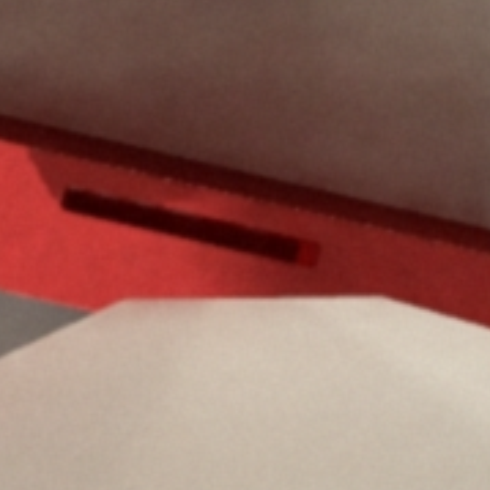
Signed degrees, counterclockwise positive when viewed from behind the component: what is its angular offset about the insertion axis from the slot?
+14
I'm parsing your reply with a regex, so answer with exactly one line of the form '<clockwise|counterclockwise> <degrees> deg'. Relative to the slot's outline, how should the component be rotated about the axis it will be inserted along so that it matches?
clockwise 14 deg
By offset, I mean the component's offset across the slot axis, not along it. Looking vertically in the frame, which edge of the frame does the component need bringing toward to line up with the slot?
The top edge
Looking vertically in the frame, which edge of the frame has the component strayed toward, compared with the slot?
The bottom edge
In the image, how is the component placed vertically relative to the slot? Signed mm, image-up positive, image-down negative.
-10.1 mm
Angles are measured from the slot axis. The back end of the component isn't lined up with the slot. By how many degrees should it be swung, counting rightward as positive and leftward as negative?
+3°
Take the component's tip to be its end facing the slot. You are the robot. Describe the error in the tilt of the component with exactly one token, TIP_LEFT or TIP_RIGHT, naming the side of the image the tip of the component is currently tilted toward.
TIP_RIGHT
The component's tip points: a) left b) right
b
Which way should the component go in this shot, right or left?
It should go left.
